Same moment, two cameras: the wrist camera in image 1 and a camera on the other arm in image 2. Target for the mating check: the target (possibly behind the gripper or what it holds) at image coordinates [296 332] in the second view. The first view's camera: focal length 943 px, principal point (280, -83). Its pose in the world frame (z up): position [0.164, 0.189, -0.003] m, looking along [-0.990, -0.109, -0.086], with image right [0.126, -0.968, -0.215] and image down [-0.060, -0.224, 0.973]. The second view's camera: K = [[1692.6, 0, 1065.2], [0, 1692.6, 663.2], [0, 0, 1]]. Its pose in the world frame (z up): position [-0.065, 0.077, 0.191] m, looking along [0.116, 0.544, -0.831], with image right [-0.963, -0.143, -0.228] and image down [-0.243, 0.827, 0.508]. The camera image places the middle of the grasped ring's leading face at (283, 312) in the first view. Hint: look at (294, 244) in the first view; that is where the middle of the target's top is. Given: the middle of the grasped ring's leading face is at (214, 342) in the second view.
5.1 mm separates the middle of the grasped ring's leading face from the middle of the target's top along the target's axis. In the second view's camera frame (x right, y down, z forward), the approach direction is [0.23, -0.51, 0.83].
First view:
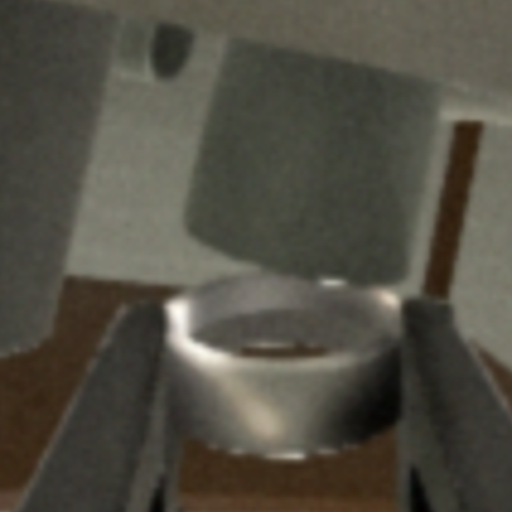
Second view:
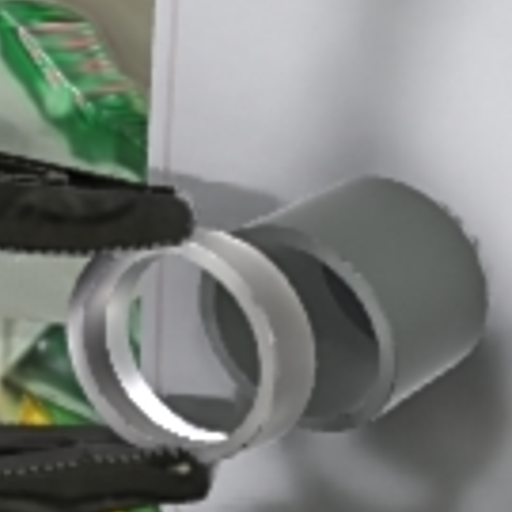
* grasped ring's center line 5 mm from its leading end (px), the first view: (284, 361)
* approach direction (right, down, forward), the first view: [0.22, -0.97, 0.09]
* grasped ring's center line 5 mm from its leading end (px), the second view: (186, 348)
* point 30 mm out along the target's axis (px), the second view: (122, 431)
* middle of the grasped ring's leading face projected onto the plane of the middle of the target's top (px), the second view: (241, 327)
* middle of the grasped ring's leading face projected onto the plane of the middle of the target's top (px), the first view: (294, 262)

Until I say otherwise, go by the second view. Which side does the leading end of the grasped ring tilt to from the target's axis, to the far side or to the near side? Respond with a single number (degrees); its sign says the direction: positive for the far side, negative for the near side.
+9.3

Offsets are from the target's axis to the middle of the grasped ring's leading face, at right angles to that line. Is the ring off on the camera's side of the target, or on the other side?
the other side

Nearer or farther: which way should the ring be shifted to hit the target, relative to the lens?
Nearer

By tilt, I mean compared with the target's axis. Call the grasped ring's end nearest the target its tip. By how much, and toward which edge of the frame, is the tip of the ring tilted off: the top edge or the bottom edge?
9.5° toward the bottom edge

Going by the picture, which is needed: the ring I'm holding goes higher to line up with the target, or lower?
lower
